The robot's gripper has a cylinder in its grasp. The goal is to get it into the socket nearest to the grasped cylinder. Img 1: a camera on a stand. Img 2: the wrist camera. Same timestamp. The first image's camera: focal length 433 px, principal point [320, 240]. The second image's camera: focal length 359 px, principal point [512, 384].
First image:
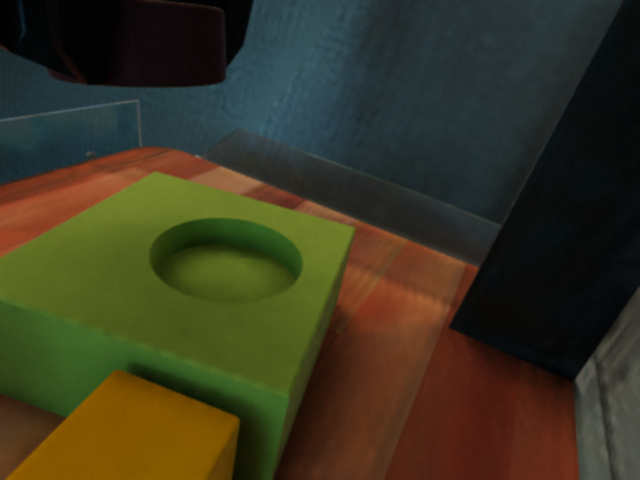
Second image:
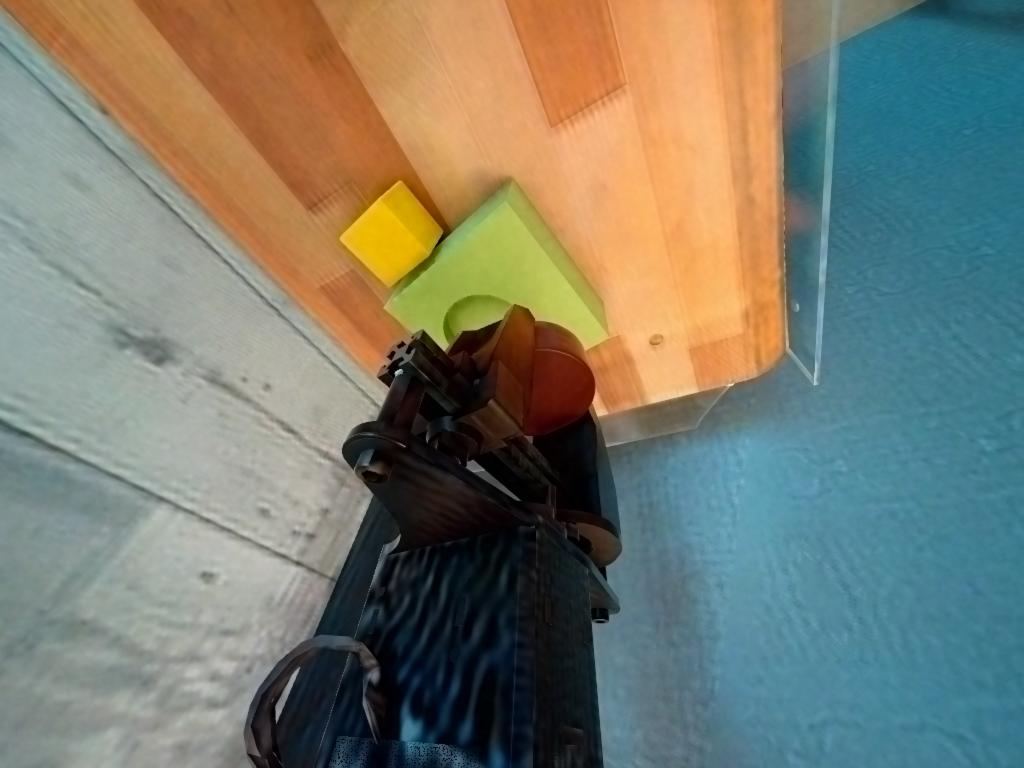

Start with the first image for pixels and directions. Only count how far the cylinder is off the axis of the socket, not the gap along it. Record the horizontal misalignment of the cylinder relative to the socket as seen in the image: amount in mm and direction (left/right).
23 mm left
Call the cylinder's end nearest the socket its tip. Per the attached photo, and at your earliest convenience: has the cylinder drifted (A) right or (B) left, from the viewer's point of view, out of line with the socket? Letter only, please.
B
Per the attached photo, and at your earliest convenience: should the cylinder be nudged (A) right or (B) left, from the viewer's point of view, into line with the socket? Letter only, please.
A
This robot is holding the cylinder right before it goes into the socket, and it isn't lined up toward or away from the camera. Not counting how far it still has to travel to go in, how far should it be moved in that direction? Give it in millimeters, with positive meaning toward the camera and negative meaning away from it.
+16 mm
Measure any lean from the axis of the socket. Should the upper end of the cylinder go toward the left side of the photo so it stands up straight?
No
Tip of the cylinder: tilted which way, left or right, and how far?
6° to the right
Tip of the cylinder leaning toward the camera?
Yes
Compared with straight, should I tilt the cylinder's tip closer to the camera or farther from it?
Farther from the camera.
